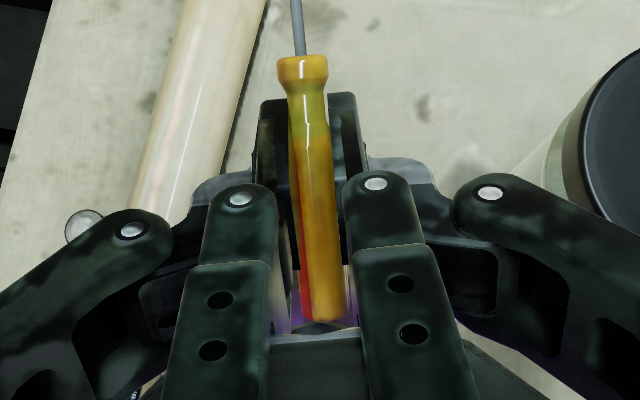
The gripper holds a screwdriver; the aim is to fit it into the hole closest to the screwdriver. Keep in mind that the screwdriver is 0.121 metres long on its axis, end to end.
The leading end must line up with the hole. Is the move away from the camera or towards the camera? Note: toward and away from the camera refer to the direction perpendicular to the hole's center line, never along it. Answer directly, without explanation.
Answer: towards
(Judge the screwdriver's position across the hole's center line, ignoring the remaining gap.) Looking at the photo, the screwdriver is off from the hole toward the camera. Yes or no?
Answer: No
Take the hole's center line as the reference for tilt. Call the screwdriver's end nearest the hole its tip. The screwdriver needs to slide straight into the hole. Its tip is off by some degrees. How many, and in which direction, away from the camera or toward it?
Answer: 7 degrees, toward the camera.
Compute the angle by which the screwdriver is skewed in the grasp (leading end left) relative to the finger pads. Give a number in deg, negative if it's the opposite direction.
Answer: 0
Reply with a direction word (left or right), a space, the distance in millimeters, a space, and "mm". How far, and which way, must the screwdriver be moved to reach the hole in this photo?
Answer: left 3 mm
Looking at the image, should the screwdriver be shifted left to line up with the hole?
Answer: Yes
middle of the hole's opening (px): [315, 338]
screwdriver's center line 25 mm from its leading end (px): [316, 213]
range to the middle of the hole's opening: 16.3 cm
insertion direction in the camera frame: [0.08, 0.94, 0.34]
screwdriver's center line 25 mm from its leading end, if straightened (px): [317, 217]
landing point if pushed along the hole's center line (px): [327, 327]
